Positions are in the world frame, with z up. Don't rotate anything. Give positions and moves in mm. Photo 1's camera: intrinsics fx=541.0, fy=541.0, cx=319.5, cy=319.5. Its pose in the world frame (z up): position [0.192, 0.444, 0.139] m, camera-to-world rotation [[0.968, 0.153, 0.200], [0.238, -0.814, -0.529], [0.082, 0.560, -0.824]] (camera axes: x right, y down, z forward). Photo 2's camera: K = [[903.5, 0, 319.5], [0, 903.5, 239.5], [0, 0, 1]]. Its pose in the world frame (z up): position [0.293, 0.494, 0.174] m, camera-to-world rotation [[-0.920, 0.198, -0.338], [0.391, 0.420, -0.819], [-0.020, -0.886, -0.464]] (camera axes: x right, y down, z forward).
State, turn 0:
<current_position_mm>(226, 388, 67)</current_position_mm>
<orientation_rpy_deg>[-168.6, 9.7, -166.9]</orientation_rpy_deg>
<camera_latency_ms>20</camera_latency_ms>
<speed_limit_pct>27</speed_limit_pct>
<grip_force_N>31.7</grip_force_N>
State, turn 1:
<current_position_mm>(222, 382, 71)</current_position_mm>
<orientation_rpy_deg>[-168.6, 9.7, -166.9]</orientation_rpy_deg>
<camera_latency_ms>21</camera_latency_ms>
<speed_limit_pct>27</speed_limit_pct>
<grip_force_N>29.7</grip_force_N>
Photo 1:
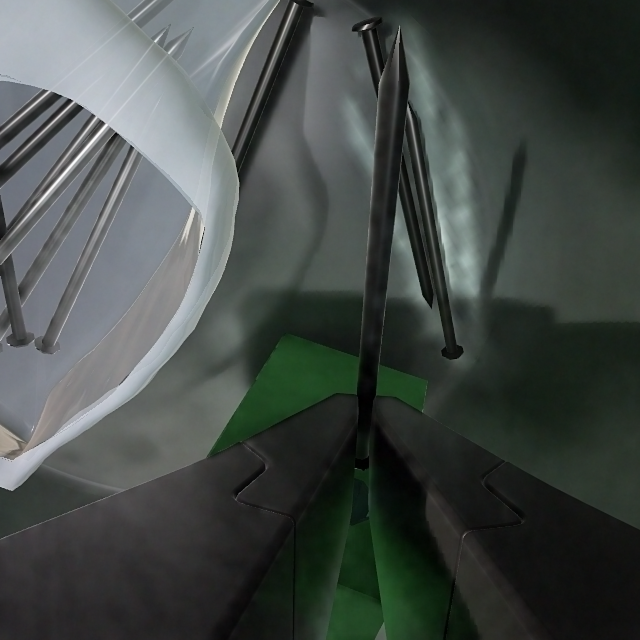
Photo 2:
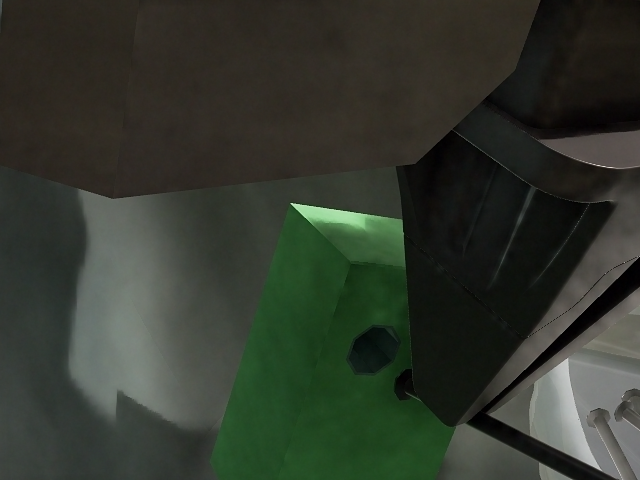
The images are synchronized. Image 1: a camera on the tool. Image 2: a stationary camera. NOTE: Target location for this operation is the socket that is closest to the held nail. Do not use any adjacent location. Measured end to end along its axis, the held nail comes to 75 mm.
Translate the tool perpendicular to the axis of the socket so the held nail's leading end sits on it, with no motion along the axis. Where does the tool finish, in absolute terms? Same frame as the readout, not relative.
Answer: (222, 382, 71)
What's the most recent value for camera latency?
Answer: 21 ms
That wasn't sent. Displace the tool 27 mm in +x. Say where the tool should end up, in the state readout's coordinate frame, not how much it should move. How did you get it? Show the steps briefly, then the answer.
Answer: Now at (222, 382, 71)
Move by (27, 0, 0)
x: 222 + 27 = 249
y: 382 + 0 = 382
z: 71 + 0 = 71
=> (249, 382, 71)
